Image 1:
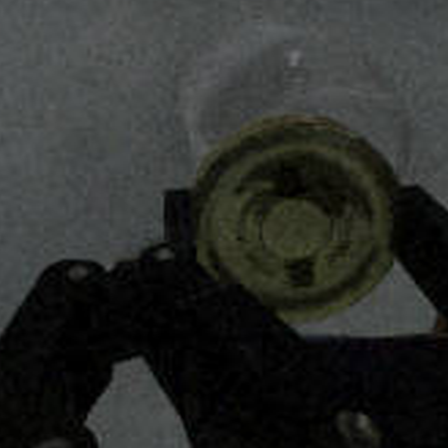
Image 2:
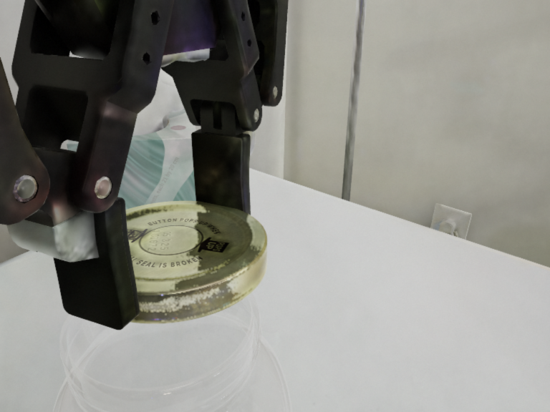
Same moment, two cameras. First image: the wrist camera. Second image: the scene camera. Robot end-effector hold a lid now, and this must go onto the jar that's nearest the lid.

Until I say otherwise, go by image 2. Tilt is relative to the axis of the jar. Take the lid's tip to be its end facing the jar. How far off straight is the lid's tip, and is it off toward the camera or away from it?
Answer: 4°, toward the camera
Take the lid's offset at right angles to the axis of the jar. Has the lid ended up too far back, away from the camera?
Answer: Yes
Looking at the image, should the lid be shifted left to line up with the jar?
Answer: Yes
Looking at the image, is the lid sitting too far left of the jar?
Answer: No
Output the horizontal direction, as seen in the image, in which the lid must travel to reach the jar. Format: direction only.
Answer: left
